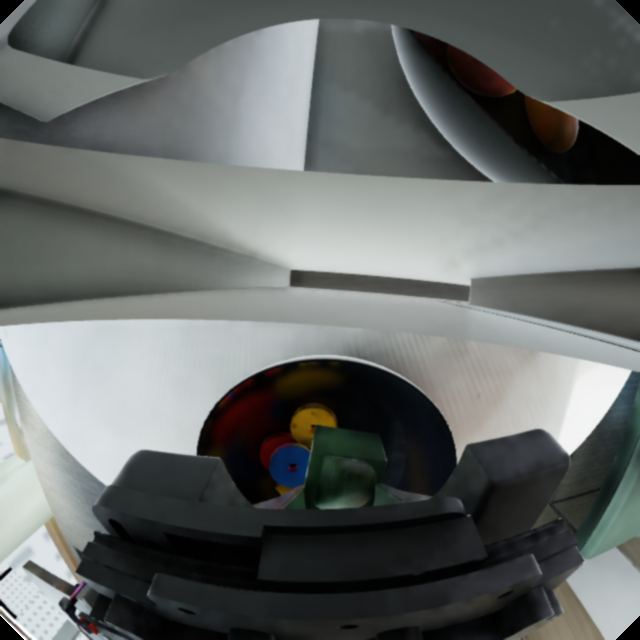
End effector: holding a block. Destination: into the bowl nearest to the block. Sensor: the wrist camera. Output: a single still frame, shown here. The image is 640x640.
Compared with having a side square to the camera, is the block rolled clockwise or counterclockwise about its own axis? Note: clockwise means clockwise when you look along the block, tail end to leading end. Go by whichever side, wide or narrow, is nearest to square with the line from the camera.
Clockwise
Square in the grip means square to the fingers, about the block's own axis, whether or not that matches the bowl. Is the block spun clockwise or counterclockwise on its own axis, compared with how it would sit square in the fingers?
Clockwise
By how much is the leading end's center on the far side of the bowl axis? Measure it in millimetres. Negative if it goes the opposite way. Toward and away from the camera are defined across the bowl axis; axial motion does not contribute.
-26.7
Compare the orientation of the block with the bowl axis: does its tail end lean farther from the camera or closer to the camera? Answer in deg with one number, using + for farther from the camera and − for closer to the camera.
-1
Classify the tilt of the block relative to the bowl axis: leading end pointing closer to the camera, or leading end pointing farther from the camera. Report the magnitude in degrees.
1° farther
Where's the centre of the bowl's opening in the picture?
(324, 488)
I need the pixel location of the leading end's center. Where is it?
(341, 456)
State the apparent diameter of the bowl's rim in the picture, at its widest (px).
256
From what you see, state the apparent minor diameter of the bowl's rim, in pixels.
201
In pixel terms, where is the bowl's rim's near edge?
(325, 362)
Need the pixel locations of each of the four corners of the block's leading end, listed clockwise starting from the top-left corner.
(315, 423), (380, 433), (365, 485), (305, 476)
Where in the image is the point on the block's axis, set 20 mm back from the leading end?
(342, 476)
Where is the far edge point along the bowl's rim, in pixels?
(323, 564)
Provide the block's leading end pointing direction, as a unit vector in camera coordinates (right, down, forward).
[0.05, -0.10, 0.99]
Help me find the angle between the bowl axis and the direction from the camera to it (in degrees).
39
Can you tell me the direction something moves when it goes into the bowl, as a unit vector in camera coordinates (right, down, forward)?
[0.05, -0.12, 0.99]
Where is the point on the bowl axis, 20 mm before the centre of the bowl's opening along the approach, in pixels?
(323, 508)
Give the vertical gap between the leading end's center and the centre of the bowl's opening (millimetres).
2.6
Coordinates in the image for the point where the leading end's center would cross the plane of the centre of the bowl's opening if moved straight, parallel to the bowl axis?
(341, 454)
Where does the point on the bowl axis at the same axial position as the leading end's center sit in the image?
(324, 490)
